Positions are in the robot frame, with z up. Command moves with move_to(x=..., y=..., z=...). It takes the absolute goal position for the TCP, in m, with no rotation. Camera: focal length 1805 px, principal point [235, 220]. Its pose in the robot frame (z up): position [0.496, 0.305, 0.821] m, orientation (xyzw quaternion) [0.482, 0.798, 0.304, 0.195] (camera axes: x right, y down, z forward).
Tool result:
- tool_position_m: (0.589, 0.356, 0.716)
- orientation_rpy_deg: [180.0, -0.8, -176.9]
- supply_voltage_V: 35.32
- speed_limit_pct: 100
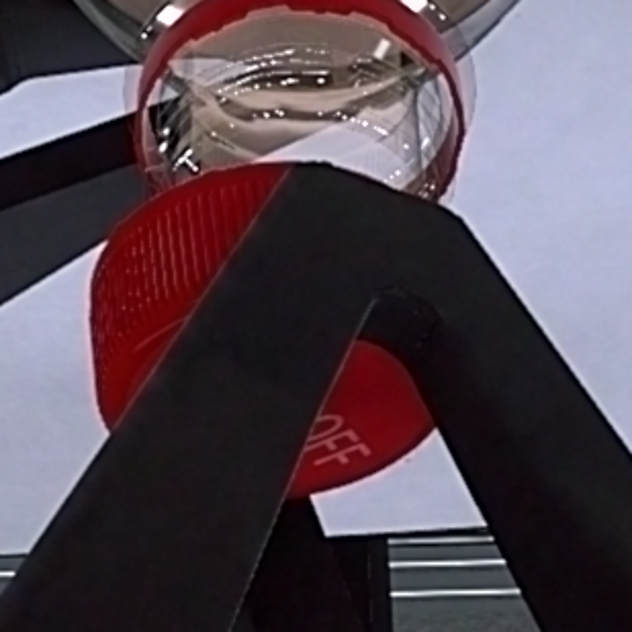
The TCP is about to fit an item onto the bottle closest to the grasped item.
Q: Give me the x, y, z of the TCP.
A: (0.589, 0.356, 0.716)
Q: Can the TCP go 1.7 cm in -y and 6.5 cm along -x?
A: move_to(x=0.524, y=0.339, z=0.716)
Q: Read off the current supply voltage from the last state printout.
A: 35.32 V
